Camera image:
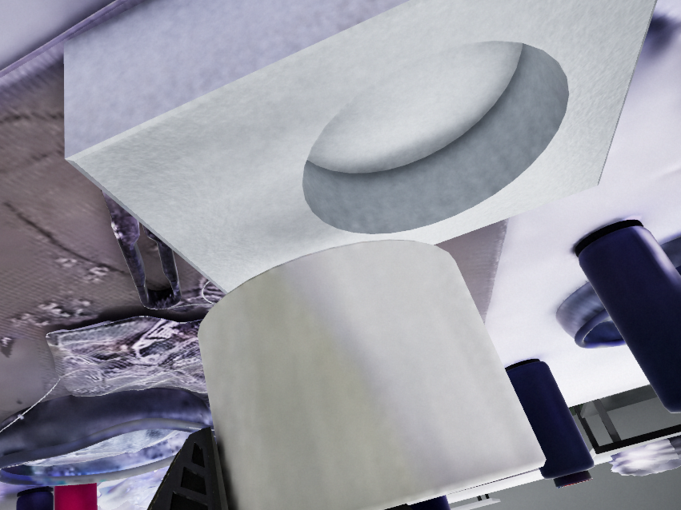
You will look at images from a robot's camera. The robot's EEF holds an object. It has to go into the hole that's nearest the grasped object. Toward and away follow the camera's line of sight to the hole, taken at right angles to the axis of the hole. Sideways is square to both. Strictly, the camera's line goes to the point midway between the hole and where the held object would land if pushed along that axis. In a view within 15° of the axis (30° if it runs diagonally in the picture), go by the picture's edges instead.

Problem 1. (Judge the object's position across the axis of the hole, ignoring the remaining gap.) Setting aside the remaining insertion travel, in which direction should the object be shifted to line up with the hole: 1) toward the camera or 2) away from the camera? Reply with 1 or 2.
1
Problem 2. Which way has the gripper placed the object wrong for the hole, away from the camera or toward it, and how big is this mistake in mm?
Away from the camera, 3 mm.
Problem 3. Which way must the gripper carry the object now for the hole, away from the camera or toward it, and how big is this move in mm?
Toward the camera, 3 mm.
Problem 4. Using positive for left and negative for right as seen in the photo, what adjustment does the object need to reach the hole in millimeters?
-37 mm
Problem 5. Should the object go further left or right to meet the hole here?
right
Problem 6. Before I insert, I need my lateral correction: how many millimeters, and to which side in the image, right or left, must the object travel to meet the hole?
37 mm, right
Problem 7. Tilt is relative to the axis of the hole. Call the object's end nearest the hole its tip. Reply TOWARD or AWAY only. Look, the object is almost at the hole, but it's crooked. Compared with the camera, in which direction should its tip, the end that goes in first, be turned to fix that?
AWAY
